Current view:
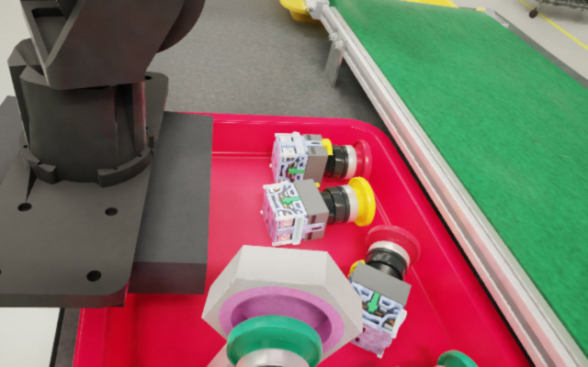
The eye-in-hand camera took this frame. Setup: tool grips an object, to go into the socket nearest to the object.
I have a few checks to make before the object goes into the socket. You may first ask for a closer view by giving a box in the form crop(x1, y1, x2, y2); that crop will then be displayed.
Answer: crop(160, 147, 380, 367)
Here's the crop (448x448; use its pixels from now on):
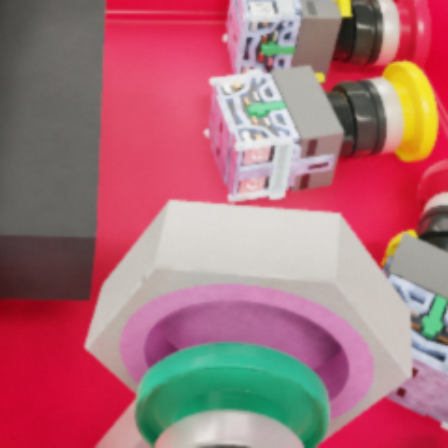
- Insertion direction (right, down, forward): [0.09, -0.64, 0.77]
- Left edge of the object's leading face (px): (147, 381)
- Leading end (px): (233, 387)
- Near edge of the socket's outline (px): (254, 302)
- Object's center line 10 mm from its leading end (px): (231, 432)
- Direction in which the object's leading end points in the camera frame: [0.02, -0.62, 0.79]
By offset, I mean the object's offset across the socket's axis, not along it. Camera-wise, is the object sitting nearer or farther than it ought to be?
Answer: farther
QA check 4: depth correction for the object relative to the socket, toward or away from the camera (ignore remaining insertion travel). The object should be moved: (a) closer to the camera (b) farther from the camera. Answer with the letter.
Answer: a
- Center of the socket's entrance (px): (245, 363)
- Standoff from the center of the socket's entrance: 0.8 mm
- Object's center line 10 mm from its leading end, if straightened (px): (227, 433)
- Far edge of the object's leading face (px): (227, 433)
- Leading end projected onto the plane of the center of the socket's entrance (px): (234, 384)
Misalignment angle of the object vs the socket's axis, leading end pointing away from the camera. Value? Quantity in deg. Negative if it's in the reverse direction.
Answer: 2.1
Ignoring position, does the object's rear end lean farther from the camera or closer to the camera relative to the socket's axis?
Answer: Closer
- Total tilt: 4.8°
